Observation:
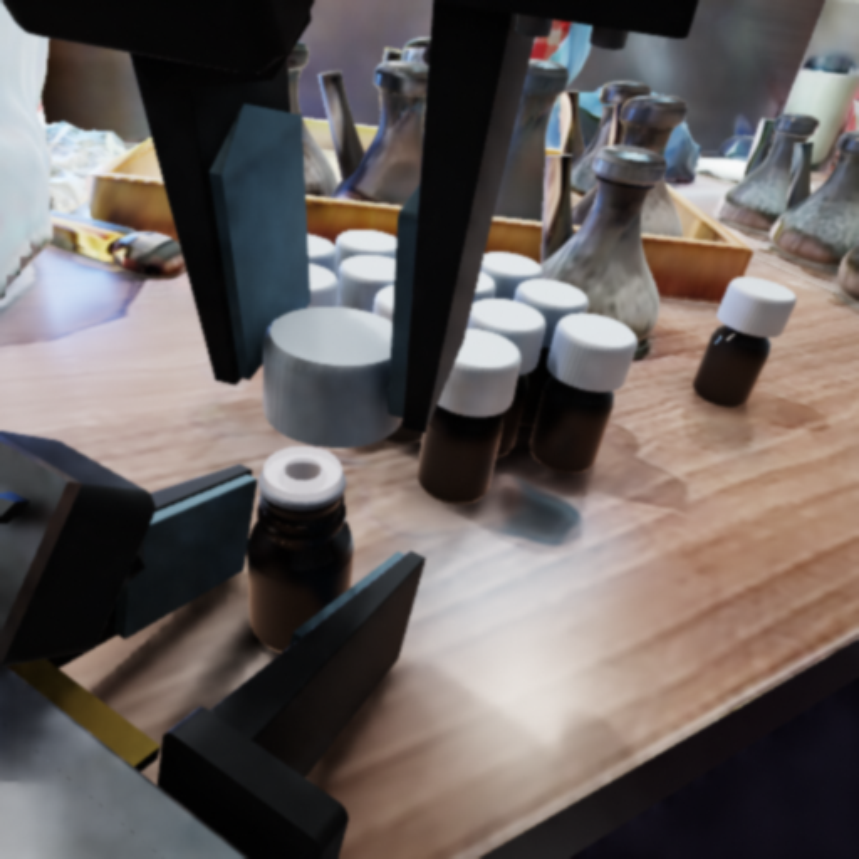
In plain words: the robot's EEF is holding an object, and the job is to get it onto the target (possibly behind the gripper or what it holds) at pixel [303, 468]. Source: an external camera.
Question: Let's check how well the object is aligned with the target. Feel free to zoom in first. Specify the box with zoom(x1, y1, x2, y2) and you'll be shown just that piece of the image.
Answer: zoom(170, 310, 470, 610)
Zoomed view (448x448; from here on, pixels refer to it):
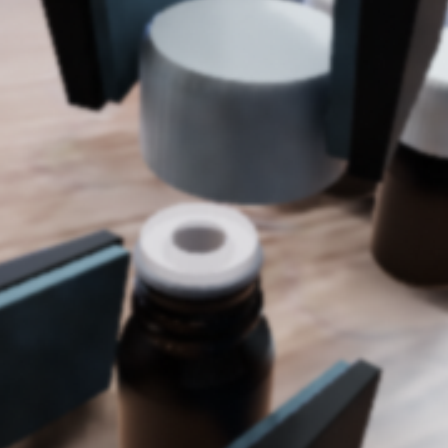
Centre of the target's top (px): (199, 236)
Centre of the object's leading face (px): (246, 146)
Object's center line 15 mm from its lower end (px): (252, 42)
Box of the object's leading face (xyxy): [139, 95, 349, 206]
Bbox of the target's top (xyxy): [140, 202, 257, 273]
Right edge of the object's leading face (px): (349, 150)
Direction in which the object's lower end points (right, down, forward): [-0.13, 0.83, 0.54]
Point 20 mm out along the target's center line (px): (202, 119)
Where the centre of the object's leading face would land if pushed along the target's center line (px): (240, 262)
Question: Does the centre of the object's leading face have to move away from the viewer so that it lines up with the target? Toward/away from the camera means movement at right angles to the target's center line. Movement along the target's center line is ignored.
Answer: Yes
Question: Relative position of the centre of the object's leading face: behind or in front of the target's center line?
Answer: In front
